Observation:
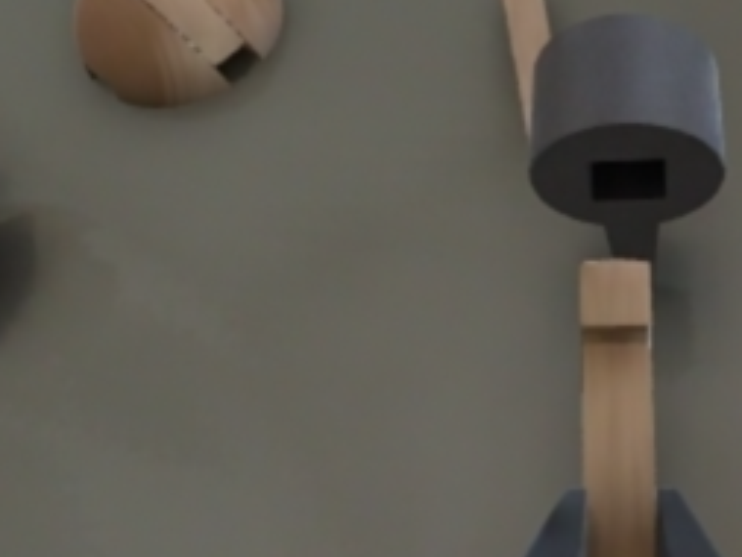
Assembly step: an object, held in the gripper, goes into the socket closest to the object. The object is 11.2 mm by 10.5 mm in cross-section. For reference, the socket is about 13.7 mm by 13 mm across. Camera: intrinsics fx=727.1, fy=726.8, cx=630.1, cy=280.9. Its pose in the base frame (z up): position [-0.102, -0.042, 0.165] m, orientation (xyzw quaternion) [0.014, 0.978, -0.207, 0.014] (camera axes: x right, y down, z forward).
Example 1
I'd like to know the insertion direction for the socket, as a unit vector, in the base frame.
[0.00, -1.00, 0.00]
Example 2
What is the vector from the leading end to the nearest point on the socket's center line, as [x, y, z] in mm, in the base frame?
[-2.5, 0.0, 0.1]
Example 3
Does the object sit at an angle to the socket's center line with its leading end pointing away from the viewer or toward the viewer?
Toward
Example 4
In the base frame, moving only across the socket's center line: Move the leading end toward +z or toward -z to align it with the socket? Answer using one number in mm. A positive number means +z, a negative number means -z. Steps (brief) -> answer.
Move to the right ≈ 2.5 mm, along [-1.00, 0.00, -0.04]
Move away from the viewer ≈ -0.2 mm, along [0.04, 0.00, -1.00]
z: 2.5 × -0.04 + -0.2 × -1.0 = 0.1 mm
=> 0.1
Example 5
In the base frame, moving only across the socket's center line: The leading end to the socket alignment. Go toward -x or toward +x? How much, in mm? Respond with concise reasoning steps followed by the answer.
Move to the right ≈ 2.5 mm, along [-1.00, 0.00, -0.04]
Move away from the viewer ≈ -0.2 mm, along [0.04, 0.00, -1.00]
x: 2.5 × -1.0 + -0.2 × 0.04 = -2.5 mm
=> -x, 2.5 mm
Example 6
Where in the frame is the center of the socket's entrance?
(627, 181)
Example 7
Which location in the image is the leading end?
(614, 263)
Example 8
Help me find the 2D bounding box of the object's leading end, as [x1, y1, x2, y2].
[579, 253, 649, 273]
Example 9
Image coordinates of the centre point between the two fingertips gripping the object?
(621, 519)
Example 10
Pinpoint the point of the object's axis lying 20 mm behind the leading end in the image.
(617, 383)
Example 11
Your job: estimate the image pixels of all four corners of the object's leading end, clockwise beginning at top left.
(579, 254), (649, 253), (646, 272), (582, 273)
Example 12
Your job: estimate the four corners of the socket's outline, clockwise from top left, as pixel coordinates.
(584, 162), (666, 158), (666, 198), (591, 201)
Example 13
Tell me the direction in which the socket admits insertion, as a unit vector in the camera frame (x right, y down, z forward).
[-0.02, -0.91, 0.41]
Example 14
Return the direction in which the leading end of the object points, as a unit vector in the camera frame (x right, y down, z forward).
[-0.03, -0.96, 0.28]
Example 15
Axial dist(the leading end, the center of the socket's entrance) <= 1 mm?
No
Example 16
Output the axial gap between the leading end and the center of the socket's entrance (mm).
15.8 mm
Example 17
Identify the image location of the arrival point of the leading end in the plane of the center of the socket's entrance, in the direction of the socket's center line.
(613, 181)
